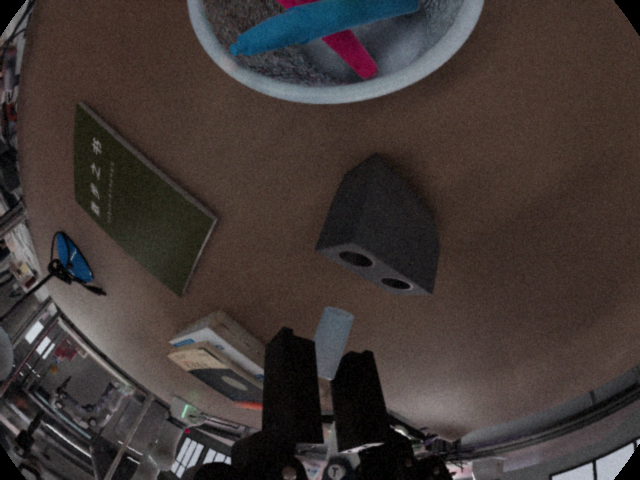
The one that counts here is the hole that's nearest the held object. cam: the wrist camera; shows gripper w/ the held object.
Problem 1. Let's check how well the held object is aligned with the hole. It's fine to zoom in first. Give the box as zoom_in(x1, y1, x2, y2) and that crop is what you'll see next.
zoom_in(260, 240, 430, 410)
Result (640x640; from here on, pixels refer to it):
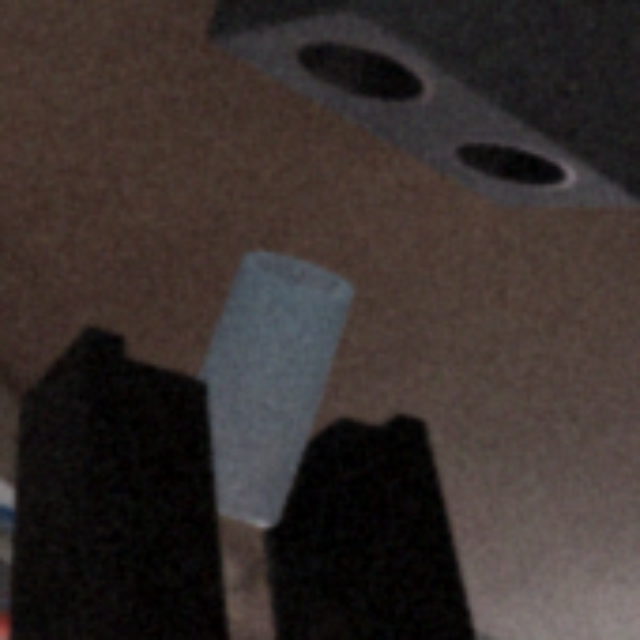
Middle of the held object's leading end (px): (297, 274)
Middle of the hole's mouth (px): (359, 73)
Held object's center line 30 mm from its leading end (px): (222, 491)

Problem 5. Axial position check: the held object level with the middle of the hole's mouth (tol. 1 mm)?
No
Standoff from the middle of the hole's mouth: 26 mm
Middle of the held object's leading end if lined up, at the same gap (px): (299, 265)
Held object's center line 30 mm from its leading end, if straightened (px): (224, 490)
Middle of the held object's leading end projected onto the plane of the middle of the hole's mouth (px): (354, 93)

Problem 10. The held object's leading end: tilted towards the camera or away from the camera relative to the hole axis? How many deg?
Away, 6.1°

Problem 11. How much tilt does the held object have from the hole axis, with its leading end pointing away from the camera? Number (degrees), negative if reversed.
6.1

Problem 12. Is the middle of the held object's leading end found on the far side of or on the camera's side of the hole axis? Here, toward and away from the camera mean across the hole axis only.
Far side
